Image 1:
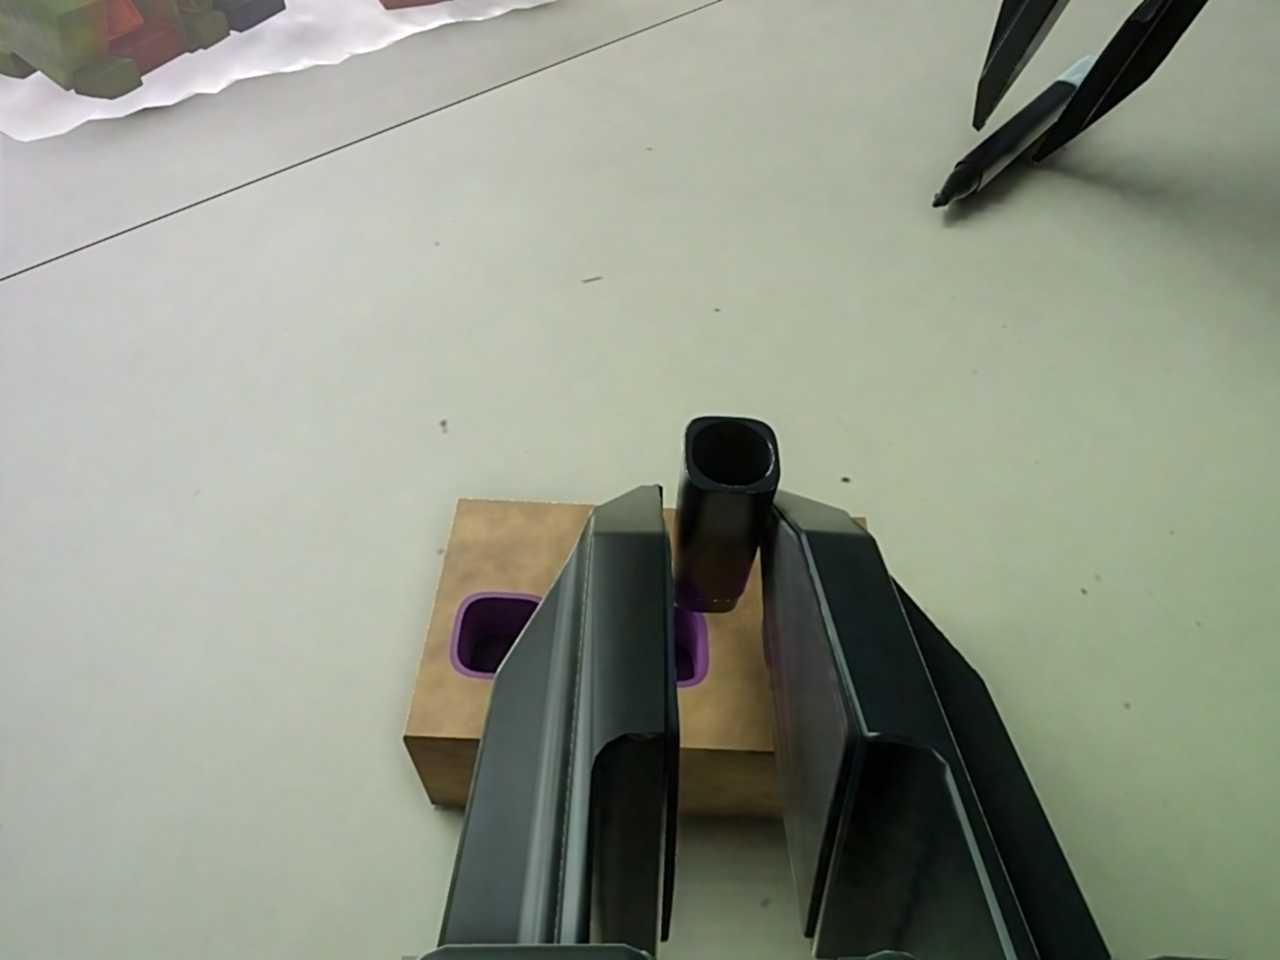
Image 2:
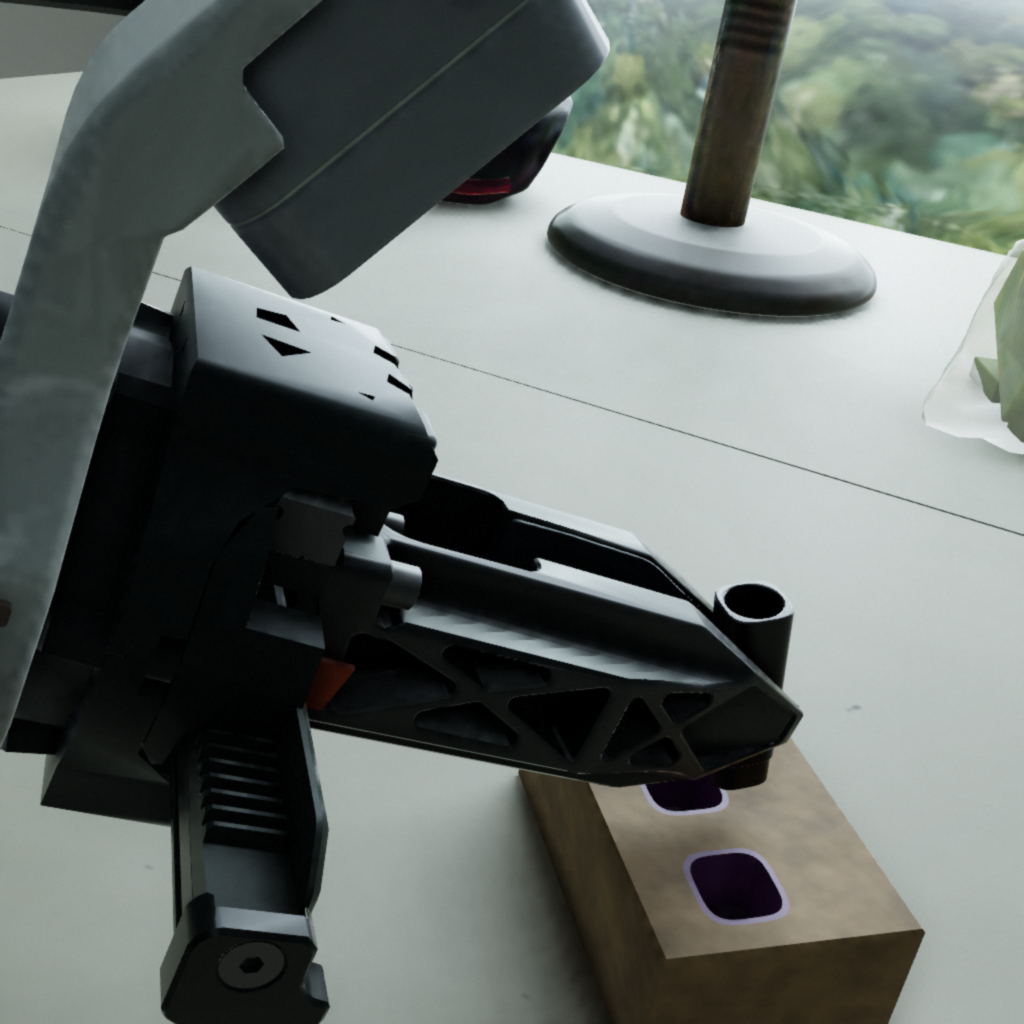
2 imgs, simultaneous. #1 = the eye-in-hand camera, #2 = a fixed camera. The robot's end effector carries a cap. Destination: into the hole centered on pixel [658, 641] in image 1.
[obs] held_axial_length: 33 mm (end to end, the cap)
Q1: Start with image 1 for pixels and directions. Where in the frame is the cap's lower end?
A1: (704, 584)

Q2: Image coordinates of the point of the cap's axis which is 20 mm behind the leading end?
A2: (719, 512)

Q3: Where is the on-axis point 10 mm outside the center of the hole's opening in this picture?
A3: (662, 605)

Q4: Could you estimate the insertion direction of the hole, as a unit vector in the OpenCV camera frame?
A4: [-0.04, 0.66, 0.75]

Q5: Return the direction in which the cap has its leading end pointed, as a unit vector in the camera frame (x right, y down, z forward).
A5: [-0.03, 0.56, 0.83]

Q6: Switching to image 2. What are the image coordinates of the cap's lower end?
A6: (733, 770)

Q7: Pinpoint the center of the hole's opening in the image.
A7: (680, 783)

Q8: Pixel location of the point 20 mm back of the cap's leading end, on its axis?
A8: (746, 671)

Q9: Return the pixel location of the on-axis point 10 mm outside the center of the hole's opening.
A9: (692, 736)

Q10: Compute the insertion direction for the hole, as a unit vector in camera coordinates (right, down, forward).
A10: [-0.13, 0.88, 0.46]

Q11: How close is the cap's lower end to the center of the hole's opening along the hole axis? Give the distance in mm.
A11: 8 mm

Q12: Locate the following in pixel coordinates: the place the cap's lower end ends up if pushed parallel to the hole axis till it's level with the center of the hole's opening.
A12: (723, 806)

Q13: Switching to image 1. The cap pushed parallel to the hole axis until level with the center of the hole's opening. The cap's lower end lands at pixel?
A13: (699, 612)

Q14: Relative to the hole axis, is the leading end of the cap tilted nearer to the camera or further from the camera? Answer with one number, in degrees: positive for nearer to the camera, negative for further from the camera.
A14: -7.1

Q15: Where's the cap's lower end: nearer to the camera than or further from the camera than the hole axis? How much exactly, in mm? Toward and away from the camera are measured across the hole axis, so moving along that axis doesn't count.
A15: Further, 6 mm
